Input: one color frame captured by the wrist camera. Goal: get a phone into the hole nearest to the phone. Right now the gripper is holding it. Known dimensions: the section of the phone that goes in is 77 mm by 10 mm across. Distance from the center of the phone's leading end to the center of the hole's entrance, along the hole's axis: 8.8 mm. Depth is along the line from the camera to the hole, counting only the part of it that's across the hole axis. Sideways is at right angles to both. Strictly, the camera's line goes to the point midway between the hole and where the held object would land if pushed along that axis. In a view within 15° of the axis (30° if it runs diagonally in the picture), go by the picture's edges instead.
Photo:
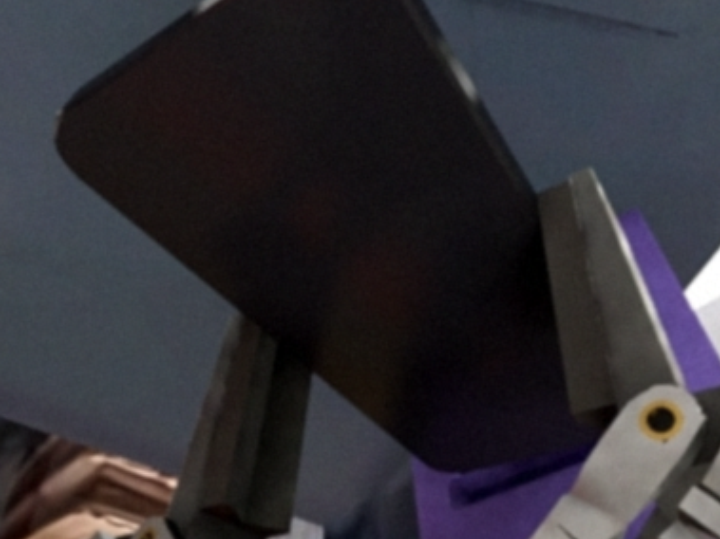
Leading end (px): [542, 443]
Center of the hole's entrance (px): [549, 457]
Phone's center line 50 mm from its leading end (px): [472, 363]
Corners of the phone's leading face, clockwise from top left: [456, 451], [636, 406], [642, 433], [456, 477]
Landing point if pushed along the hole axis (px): [552, 453]
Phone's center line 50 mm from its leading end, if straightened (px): [470, 374]
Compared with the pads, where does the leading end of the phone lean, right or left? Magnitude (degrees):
0°
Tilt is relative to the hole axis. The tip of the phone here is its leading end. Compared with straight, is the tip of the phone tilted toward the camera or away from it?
The tip is tilted 3° toward the camera.
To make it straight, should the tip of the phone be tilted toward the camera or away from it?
The tip should be tilted 3° away from the camera.
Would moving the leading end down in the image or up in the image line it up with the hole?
Down
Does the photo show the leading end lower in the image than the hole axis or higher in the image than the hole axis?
Higher
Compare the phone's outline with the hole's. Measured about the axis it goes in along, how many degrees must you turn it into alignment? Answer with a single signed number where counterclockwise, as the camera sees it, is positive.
+8 degrees
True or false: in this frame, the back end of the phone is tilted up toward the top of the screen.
True
